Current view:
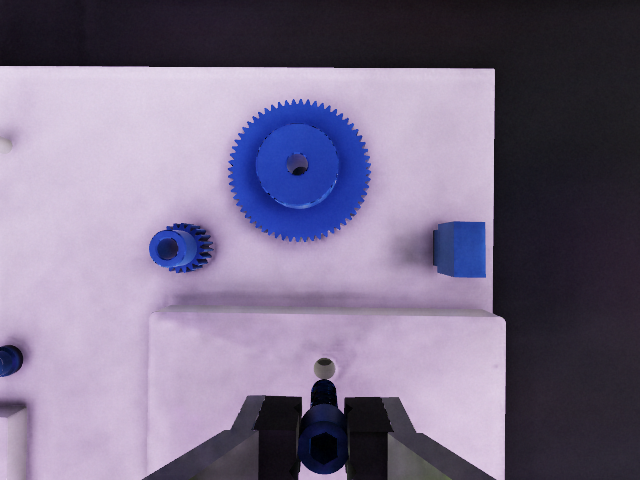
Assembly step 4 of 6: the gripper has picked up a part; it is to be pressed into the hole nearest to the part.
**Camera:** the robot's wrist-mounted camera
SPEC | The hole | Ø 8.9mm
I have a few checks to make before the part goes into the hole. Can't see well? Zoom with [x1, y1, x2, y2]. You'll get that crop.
[230, 280, 410, 460]
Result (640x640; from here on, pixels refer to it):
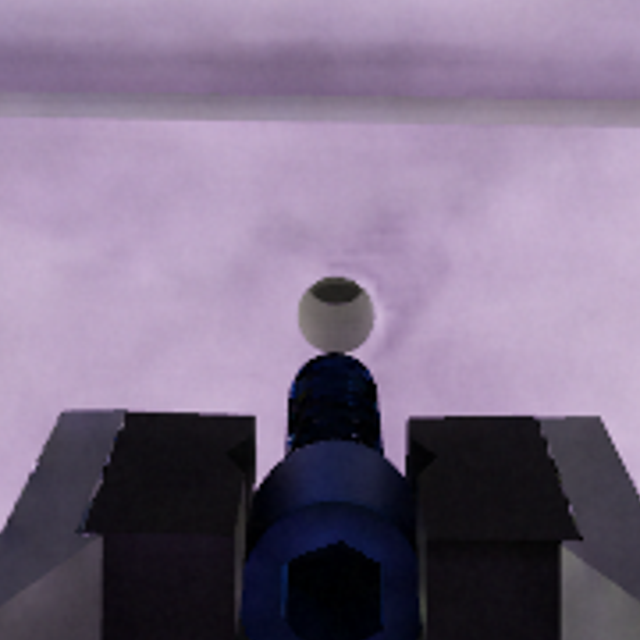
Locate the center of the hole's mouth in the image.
(336, 315)
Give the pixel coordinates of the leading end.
(333, 394)
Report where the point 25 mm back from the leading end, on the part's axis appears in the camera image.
(331, 575)
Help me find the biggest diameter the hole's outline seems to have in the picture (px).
76 px
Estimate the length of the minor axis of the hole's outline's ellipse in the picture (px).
75 px
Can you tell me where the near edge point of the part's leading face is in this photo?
(333, 348)
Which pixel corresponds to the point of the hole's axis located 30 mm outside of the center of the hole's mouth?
(337, 462)
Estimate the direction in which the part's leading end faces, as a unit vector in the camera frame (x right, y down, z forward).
[0.02, 0.02, 1.00]
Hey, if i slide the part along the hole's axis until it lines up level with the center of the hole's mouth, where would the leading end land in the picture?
(333, 278)
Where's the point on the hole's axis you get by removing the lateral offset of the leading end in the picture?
(337, 441)
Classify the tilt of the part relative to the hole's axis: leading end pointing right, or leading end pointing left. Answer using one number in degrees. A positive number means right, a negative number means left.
+0.4
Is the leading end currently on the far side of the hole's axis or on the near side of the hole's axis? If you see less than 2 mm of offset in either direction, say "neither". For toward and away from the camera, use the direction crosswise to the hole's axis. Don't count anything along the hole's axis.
near side
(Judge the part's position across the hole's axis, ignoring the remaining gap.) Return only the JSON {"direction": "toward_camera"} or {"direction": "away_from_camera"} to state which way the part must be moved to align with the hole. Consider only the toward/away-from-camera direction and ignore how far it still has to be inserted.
{"direction": "away_from_camera"}
